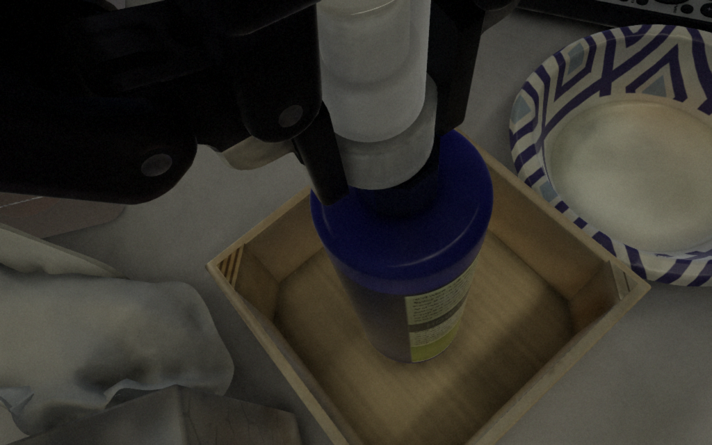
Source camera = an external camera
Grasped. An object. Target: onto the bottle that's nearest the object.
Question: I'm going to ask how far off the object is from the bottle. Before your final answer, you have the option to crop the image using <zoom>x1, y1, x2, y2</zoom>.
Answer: <zoom>200, 0, 530, 330</zoom>
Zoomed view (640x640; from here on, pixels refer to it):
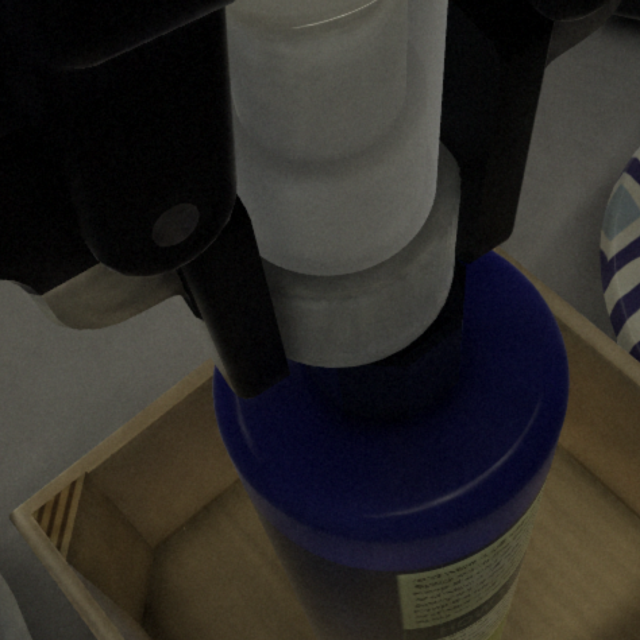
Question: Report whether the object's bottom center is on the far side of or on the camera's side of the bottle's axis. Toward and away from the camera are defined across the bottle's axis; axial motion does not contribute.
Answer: Far side
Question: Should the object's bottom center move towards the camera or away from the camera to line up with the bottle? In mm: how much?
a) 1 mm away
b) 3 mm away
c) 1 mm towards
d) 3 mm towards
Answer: d
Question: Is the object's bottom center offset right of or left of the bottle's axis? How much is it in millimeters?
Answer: 5 mm left
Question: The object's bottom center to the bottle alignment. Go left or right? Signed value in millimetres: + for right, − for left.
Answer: 5
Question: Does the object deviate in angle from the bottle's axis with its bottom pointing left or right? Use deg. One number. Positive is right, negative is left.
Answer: -1.3
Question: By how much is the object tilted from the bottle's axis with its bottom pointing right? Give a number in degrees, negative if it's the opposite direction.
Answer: -1.3
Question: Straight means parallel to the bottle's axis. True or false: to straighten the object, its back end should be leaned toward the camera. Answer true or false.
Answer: false
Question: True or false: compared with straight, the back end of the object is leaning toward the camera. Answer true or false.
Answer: true
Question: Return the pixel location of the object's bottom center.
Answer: (338, 263)
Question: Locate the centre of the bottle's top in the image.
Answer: (379, 292)
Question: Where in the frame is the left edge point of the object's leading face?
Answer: (225, 277)
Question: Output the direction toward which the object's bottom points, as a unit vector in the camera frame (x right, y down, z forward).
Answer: [0.09, 0.33, 0.94]
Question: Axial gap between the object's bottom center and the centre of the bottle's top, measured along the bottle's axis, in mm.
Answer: 3 mm
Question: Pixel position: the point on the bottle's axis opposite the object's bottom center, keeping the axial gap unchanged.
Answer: (378, 276)
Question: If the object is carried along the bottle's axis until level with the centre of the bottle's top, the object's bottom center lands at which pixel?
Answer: (341, 279)
